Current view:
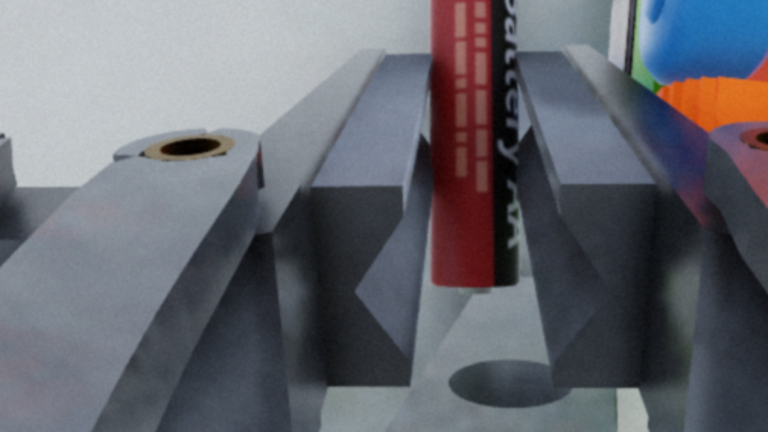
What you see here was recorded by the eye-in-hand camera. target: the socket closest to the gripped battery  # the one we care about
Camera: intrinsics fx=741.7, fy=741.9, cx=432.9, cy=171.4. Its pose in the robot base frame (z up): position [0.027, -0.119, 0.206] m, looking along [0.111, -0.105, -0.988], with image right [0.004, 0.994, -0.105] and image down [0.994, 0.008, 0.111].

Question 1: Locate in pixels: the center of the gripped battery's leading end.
(475, 293)
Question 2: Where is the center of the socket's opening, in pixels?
(510, 381)
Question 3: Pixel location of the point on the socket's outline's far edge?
(508, 359)
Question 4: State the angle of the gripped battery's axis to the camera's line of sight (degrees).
86 degrees
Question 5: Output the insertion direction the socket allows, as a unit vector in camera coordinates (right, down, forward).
[0.03, 0.99, 0.11]
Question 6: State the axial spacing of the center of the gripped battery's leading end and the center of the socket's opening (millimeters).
13.1 mm
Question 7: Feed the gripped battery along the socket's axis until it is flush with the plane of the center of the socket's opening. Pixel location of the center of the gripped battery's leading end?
(477, 374)
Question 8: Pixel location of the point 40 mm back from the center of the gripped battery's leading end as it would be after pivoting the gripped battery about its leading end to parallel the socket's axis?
(469, 32)
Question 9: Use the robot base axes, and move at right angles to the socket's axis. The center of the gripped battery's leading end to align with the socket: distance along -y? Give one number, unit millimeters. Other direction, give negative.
-5.2
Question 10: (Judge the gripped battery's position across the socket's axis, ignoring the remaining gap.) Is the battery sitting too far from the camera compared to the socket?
Yes
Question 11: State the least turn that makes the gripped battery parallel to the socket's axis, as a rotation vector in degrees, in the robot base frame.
[0, 12, 0]
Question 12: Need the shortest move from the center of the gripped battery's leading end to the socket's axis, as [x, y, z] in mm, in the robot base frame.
[-0.1, 5.2, 2.9]
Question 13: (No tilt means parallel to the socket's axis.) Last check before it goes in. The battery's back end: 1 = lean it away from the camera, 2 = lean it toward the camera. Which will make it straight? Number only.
2
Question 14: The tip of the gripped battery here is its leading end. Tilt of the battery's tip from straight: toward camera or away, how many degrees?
Toward, 12°
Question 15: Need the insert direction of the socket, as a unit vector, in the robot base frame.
[1.00, 0.02, 0.00]
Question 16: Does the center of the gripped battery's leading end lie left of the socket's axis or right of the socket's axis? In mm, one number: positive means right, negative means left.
-5.1
